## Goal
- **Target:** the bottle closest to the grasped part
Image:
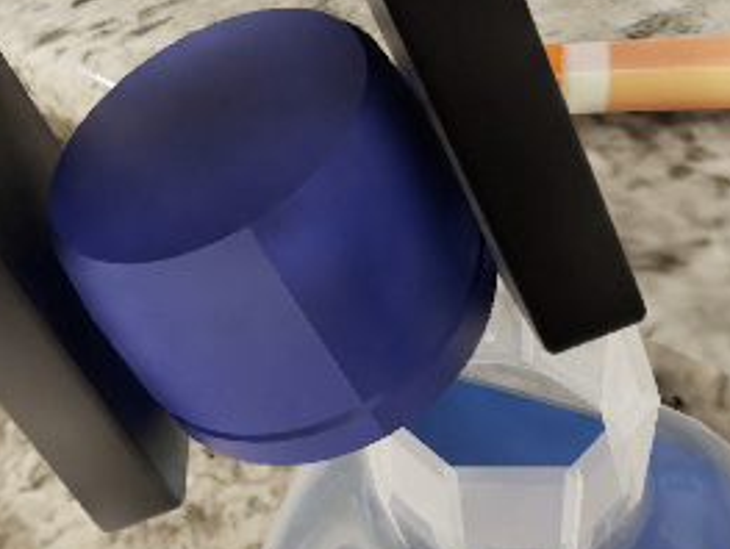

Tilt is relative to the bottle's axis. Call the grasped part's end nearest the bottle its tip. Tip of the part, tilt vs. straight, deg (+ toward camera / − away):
-1.7°
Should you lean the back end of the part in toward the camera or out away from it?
away
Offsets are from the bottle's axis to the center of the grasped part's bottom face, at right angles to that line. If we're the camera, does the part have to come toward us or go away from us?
toward us
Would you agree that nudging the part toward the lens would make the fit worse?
No
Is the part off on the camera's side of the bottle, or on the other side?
the other side
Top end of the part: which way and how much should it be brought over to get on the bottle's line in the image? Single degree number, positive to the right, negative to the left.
12.3°
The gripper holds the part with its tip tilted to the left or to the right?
The tip is tilted to the right.
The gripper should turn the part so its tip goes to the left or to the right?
So the tip goes to the left.
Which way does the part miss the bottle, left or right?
left
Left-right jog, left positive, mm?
-14.7 mm
